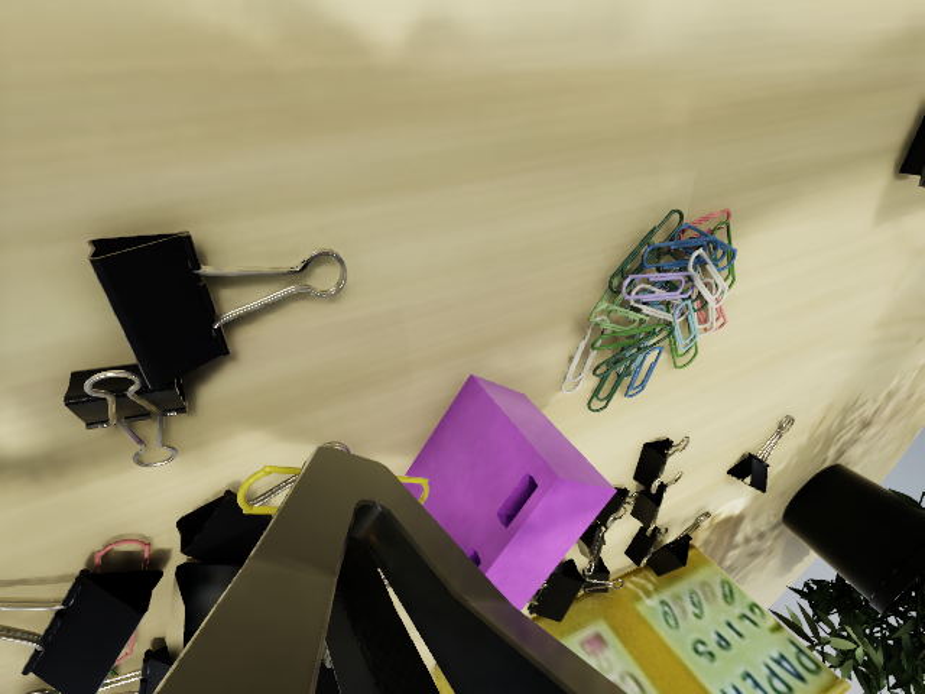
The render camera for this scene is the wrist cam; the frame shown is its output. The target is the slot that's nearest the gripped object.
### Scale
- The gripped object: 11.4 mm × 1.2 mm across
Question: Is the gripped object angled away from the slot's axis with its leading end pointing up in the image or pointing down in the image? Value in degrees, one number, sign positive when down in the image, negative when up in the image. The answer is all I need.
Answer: -3.5
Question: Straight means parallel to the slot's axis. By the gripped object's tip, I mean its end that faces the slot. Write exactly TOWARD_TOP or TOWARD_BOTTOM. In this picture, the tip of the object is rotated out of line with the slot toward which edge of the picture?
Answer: TOWARD_TOP
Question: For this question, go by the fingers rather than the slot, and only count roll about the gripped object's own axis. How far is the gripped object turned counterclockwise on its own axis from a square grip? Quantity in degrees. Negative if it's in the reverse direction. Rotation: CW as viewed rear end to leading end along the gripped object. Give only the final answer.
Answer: 3.3
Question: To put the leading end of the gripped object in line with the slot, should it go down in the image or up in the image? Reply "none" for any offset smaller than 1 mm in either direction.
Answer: up
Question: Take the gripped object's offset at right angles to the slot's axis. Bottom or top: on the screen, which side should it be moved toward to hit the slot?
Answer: top
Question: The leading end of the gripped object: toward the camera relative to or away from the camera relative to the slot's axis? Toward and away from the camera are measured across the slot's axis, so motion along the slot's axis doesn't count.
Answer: away
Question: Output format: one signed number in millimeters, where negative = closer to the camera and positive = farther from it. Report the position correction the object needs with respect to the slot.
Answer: -2.3
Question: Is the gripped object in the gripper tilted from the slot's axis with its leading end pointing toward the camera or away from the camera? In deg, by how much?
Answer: away, 5.8°
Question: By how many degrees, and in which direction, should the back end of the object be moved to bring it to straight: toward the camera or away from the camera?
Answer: 5.8°, away from the camera
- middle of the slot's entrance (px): (516, 500)
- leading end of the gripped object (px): (425, 499)
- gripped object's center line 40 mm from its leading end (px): (245, 492)
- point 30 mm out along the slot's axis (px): (426, 486)
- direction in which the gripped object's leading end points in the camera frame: [0.67, 0.27, 0.69]
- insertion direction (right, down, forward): [0.73, 0.31, 0.60]
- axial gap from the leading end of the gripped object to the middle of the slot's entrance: 28.1 mm
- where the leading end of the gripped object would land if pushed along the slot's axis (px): (508, 510)
